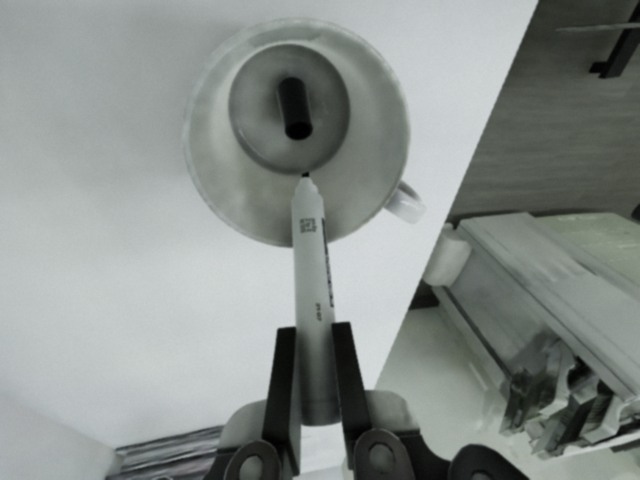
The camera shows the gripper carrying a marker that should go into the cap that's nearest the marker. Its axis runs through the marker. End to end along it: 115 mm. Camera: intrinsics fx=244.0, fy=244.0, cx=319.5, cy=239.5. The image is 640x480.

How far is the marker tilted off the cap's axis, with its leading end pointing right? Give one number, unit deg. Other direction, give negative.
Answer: 3.9
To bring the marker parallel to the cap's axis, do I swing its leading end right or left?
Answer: Left
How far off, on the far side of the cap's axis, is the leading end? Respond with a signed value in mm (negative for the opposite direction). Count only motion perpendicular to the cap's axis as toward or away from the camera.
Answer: 3.9
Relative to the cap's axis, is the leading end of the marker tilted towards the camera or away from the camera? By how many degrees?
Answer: Away, 8.9°
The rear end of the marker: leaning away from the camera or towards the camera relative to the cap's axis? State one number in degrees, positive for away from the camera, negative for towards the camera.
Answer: -8.9
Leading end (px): [306, 173]
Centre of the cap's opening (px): [299, 130]
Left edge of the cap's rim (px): [287, 132]
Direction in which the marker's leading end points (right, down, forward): [-0.08, -0.88, 0.47]
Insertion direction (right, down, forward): [-0.16, -0.93, 0.32]
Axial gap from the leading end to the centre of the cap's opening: 27.1 mm
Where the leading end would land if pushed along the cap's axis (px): [299, 135]
